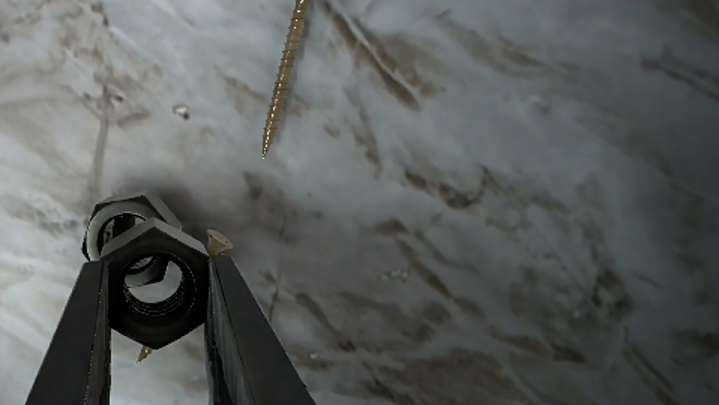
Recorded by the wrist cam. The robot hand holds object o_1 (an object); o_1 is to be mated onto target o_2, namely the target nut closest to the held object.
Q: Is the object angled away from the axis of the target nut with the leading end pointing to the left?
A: yes

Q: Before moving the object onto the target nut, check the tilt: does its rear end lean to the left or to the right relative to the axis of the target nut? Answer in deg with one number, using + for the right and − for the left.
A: 10

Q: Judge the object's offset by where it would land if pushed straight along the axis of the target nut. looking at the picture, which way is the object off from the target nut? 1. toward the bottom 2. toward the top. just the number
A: 1
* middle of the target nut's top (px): (127, 244)
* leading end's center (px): (153, 271)
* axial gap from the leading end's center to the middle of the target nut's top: 0.0098 m
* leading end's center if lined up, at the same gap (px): (118, 255)
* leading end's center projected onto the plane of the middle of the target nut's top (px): (159, 258)
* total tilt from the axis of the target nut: 10 degrees
